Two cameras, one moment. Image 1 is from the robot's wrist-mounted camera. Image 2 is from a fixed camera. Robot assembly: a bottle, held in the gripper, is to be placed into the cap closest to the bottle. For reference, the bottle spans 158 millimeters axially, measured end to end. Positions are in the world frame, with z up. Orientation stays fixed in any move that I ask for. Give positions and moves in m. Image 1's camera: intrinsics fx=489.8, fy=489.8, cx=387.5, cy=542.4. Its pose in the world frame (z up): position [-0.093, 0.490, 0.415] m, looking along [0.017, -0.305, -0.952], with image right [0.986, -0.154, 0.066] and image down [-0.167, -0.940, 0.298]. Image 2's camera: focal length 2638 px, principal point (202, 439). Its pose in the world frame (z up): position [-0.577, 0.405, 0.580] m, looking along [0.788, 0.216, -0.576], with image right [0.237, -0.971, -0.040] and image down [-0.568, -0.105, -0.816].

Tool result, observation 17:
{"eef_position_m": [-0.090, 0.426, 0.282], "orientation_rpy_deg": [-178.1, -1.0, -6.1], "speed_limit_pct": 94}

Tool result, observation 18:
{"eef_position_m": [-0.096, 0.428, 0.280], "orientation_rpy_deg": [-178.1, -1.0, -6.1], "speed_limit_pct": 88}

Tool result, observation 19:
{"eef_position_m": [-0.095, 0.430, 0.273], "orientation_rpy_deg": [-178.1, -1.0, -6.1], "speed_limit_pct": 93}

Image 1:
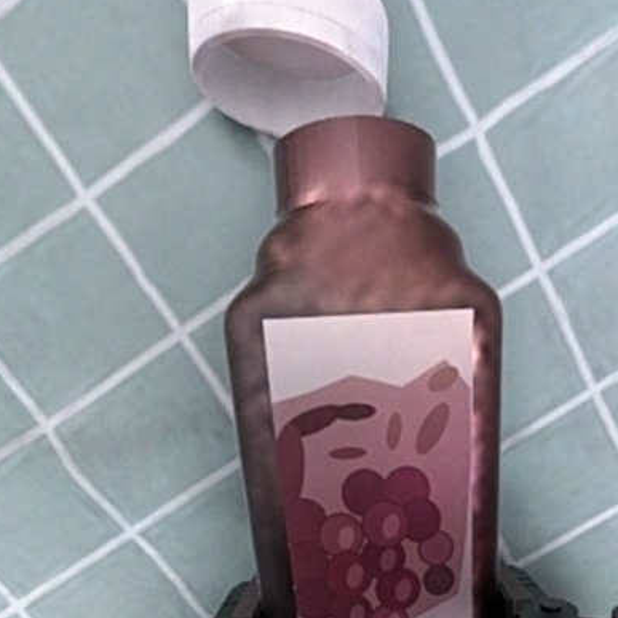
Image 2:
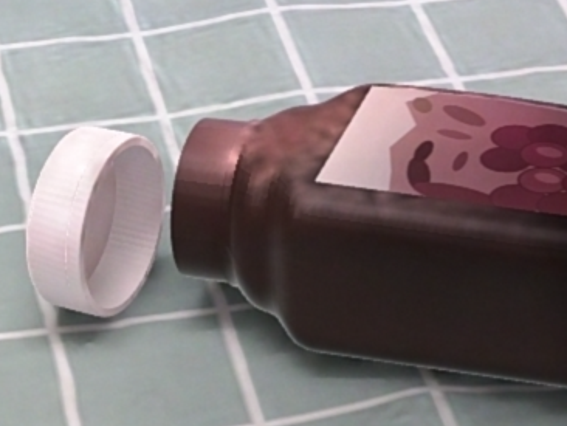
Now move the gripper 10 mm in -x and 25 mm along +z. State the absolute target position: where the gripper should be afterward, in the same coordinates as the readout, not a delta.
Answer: [-0.105, 0.430, 0.298]
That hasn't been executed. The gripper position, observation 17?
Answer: [-0.090, 0.426, 0.282]
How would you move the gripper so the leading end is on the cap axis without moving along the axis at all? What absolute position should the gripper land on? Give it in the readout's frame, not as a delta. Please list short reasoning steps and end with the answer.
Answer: Now at [-0.095, 0.430, 0.273]
Move by [-0.014, 0.003, -0.003]
x: -0.095 - 0.014 = -0.109
y: 0.430 + 0.003 = 0.433
z: 0.273 - 0.003 = 0.270
Answer: [-0.109, 0.433, 0.270]
